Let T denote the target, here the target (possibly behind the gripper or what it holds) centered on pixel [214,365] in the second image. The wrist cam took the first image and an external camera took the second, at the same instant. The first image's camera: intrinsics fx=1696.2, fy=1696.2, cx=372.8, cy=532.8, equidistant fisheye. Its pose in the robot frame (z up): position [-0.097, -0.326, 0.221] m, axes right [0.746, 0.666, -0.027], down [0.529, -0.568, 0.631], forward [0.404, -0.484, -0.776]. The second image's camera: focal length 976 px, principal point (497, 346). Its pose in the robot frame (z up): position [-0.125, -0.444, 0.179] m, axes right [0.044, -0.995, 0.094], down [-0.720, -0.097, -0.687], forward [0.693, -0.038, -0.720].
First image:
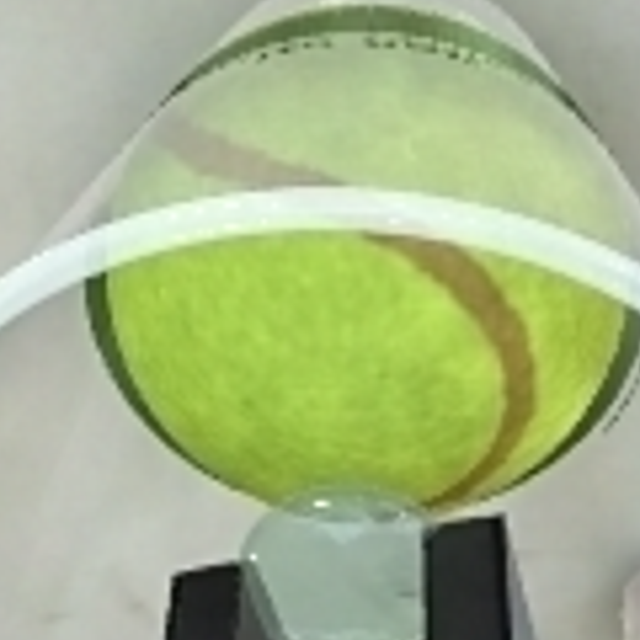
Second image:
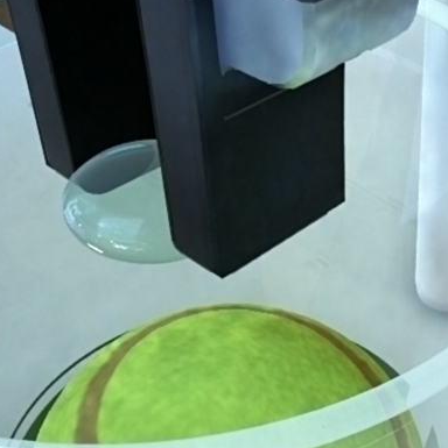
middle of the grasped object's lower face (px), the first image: (349, 557)
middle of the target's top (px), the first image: (359, 413)
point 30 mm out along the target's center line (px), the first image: (348, 596)
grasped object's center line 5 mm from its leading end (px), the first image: (348, 593)
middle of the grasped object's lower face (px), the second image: (158, 220)
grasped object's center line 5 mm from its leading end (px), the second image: (152, 186)
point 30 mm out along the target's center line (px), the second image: (187, 202)
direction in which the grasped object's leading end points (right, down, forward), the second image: [-0.11, 0.70, 0.70]
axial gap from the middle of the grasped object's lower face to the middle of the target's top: 28.9 mm
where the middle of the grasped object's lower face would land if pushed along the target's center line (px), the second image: (189, 376)
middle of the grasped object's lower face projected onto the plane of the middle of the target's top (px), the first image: (360, 384)
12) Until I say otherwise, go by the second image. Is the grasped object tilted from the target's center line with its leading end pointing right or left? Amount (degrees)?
1.2 degrees left
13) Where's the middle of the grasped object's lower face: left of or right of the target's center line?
left
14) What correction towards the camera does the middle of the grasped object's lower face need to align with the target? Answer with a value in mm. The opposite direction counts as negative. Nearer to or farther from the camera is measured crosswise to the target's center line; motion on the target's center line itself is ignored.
-1.3
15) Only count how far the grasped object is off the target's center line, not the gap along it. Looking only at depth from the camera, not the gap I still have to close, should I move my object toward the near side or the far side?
Toward the far side.
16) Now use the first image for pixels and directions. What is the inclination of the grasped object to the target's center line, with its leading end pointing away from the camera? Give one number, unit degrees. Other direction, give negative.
-1.4
